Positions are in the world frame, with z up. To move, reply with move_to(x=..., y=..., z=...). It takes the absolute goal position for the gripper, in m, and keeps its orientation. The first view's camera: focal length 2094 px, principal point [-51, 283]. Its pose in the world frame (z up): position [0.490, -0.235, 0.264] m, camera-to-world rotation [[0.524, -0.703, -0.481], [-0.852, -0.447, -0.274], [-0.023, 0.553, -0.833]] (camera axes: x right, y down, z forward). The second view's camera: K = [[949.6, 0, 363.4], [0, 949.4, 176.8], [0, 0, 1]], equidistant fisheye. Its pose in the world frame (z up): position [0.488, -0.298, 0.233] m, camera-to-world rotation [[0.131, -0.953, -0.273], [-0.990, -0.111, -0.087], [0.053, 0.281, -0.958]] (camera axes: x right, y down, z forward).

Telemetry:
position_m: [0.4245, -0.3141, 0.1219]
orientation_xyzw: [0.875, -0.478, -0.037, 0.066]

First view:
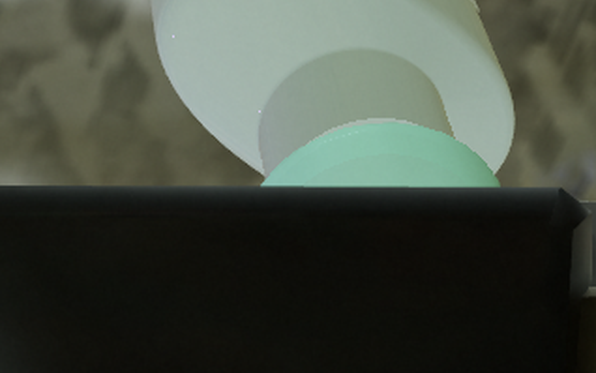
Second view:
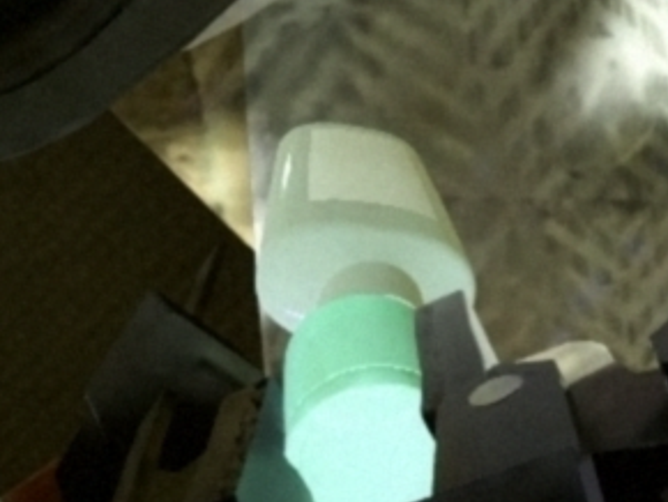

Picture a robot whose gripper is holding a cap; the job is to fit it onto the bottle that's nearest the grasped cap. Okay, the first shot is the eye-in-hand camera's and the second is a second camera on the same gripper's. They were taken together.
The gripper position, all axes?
[0.4245, -0.3141, 0.1219]
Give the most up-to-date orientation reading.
[0.875, -0.478, -0.037, 0.066]
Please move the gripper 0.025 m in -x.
move_to(x=0.3995, y=-0.3141, z=0.1219)
